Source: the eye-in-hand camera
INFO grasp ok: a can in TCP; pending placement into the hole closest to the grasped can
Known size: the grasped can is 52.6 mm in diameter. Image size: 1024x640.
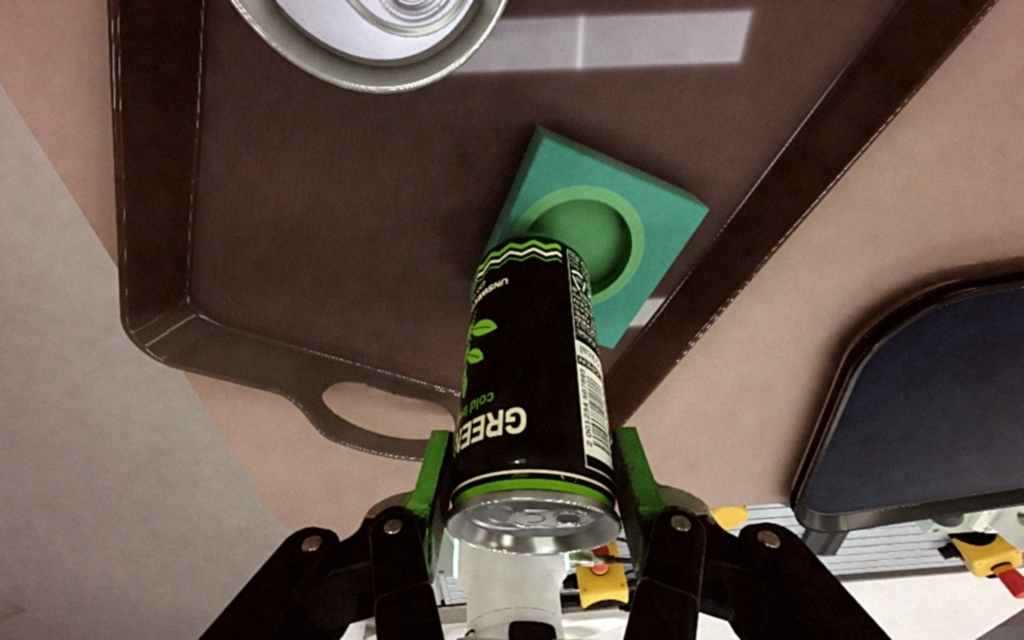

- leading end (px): (531, 268)
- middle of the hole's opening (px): (576, 253)
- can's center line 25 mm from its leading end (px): (532, 305)
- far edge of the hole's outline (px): (587, 297)
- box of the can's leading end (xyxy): [486, 231, 577, 300]
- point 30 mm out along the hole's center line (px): (588, 285)
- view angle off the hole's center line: 30 degrees
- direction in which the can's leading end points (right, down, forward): [0.03, -0.74, 0.67]
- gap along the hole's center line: 0.0048 m
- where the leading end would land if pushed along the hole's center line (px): (530, 263)

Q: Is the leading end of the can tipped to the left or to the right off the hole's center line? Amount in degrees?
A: 9 degrees right

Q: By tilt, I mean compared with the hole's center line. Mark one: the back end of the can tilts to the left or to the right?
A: left

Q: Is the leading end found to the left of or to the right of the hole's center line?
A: left

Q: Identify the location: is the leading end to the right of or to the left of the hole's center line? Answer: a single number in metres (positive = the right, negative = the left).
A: -0.0225

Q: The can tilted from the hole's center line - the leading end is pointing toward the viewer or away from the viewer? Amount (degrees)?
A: 10 degrees toward

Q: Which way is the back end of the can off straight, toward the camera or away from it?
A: Away from the camera, by 10°.
